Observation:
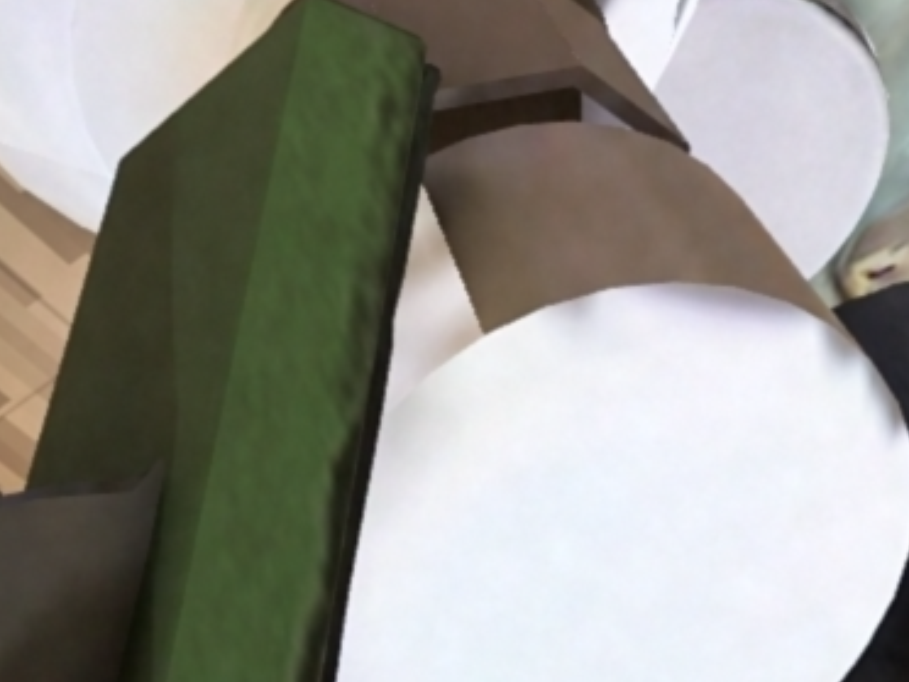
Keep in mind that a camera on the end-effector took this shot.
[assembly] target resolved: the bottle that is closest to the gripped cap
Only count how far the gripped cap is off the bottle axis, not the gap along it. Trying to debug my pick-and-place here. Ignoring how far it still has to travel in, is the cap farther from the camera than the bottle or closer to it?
Farther

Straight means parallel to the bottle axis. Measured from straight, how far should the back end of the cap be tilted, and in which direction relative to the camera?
8°, away from the camera

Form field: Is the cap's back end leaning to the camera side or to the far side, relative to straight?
The back end leans 8° to the camera side.

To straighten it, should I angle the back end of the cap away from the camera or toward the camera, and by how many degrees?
Away from the camera, 8 degrees
